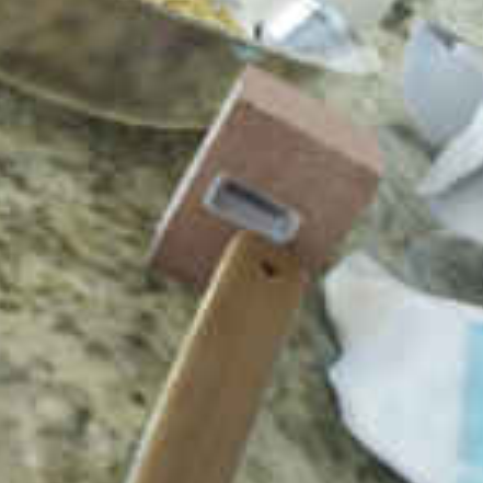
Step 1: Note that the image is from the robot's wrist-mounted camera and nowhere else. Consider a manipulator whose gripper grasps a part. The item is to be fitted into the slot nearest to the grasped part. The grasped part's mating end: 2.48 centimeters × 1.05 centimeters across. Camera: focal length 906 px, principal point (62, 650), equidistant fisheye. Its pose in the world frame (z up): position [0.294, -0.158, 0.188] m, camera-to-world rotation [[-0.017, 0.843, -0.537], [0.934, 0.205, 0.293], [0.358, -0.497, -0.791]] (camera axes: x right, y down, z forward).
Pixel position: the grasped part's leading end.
(271, 253)
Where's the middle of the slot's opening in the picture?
(252, 209)
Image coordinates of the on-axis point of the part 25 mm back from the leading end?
(256, 291)
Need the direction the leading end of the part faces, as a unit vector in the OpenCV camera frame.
[0.34, -0.75, 0.57]
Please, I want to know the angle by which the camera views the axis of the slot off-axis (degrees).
24
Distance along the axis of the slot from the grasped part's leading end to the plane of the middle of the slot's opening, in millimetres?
Can't tell exactly from this far: probably 2 to 32 mm. A closer look would settle it.
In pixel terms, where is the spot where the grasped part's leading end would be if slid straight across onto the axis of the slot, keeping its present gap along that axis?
(250, 221)
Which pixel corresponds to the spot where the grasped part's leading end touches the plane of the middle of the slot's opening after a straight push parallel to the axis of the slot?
(272, 241)
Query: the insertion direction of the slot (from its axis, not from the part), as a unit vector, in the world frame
[-0.97, 0.24, 0.00]
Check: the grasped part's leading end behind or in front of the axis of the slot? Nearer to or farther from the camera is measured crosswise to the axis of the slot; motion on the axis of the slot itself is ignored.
behind
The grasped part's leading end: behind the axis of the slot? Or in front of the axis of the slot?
behind
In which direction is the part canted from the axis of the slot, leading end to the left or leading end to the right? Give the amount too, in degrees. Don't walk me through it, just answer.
6 deg right
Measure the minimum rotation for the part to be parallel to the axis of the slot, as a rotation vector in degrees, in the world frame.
[-1, -3, 5]
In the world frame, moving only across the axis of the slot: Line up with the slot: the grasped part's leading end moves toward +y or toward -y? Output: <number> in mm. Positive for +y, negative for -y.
-10.3
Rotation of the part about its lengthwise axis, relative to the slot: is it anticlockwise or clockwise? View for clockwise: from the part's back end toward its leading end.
clockwise
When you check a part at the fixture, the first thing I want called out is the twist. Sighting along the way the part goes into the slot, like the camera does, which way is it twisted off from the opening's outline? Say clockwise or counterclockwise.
clockwise
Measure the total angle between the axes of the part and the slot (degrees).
6
